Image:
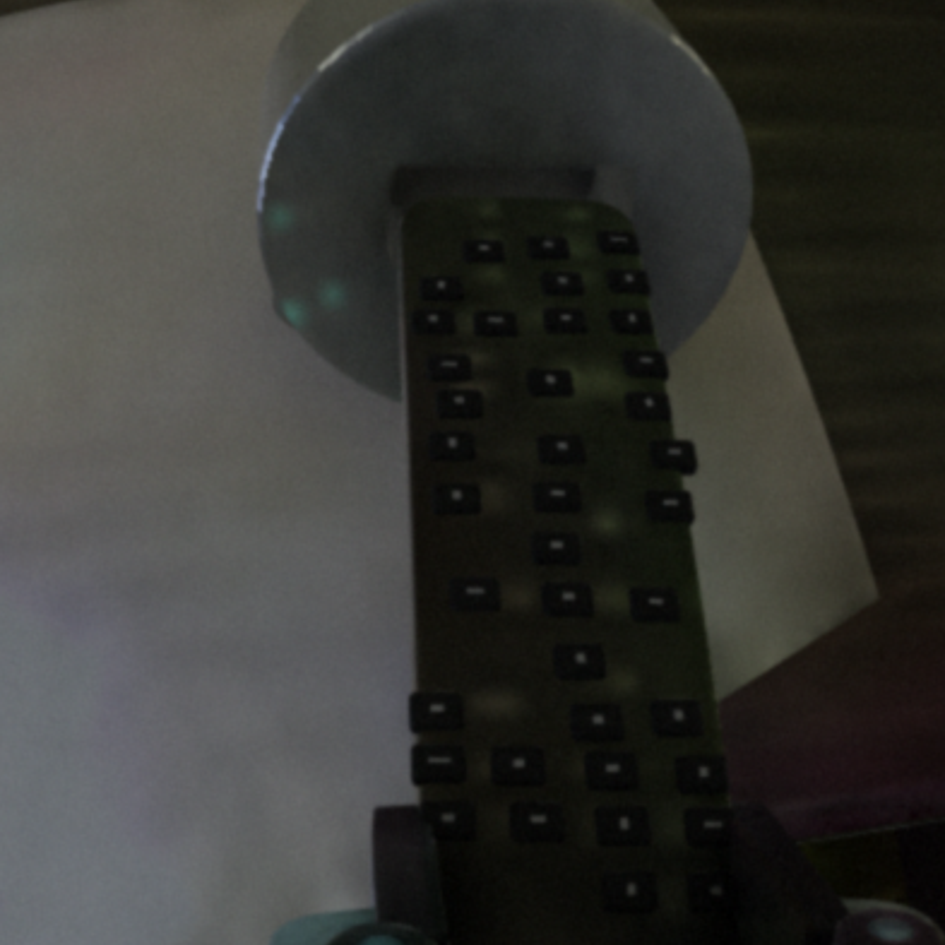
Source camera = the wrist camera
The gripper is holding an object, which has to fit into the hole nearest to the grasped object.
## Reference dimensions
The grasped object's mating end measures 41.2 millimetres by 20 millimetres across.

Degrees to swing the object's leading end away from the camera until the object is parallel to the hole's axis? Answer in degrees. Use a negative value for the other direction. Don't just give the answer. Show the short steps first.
If it were straight, the object would be seen about 29° from end-on
It's seen about 43° from end-on
Its rear end leans 43 - 29 = 14° away from the camera, so its leading end points towards the camera
Answer: 14
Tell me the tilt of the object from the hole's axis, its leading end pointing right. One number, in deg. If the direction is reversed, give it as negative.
8
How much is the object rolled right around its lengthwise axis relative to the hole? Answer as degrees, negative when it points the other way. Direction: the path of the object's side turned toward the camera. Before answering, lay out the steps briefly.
Across its leading end, its midline runs from (415, 229) to (605, 233)
Matched to the hole, that would run from (415, 228) to (605, 234)
So it's rolled about 1° left
Answer: -1
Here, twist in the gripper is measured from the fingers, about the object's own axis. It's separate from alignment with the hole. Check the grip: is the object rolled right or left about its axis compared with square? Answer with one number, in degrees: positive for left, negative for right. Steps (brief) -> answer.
Across its leading end, its midline runs from (415, 229) to (605, 233)
Square in the fingers, that would run from (415, 227) to (605, 234)
So it's rolled about 1° left
Answer: 1
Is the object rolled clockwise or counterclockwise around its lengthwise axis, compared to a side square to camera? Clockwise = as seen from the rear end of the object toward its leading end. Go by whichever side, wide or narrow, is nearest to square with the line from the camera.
clockwise
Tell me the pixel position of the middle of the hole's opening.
(511, 220)
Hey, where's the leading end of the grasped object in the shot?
(511, 230)
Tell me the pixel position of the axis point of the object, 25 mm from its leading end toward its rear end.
(523, 329)
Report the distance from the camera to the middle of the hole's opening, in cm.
24.0 cm
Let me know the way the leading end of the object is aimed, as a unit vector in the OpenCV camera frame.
[-0.01, -0.92, 0.38]
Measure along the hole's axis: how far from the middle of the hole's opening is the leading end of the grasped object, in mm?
3.7 mm
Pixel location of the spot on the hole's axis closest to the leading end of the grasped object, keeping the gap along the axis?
(514, 229)
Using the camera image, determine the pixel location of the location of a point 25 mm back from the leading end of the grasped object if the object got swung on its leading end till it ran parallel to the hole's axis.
(533, 298)
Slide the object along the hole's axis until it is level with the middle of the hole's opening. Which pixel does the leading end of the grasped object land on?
(508, 221)
